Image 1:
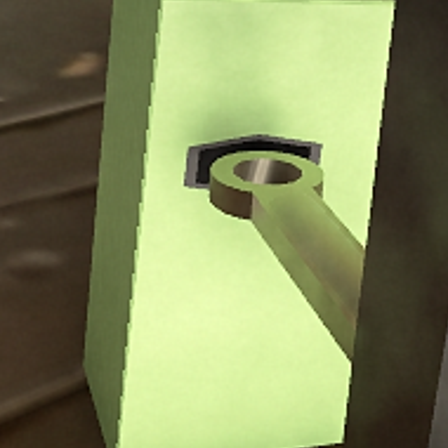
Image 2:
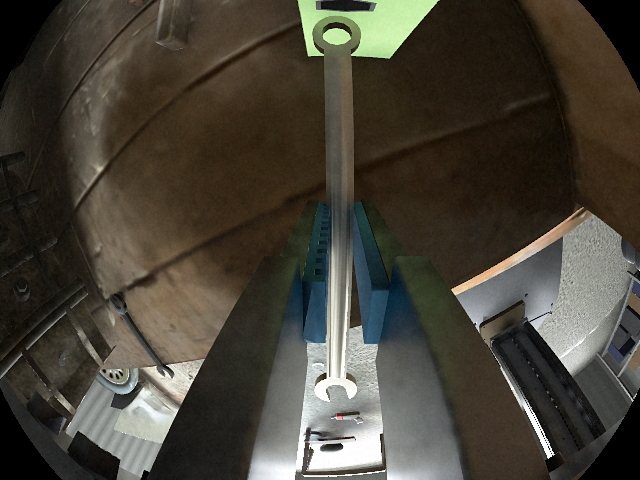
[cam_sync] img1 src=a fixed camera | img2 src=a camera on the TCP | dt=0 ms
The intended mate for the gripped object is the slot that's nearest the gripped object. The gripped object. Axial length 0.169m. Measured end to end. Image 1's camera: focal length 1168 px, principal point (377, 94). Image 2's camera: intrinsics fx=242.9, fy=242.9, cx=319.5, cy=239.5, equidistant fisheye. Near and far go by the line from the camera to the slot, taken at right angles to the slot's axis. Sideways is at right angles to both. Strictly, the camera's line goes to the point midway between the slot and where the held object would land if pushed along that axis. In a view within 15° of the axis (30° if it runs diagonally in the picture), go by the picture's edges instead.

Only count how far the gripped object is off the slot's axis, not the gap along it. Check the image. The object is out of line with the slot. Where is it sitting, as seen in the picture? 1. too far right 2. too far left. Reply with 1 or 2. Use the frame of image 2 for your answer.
2
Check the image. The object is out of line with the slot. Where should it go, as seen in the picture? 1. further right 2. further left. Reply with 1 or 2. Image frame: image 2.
1
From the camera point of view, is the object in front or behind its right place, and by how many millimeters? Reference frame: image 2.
In front, 5.9 mm
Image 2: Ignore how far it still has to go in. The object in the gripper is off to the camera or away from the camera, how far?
To the camera, 5.9 mm.
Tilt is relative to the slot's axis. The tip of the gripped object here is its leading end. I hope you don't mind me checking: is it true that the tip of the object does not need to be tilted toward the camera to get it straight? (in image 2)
No
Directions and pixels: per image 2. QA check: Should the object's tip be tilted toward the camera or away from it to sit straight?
The tip should be tilted 6° toward the camera.
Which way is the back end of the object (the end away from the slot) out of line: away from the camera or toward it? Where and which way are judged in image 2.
Toward it
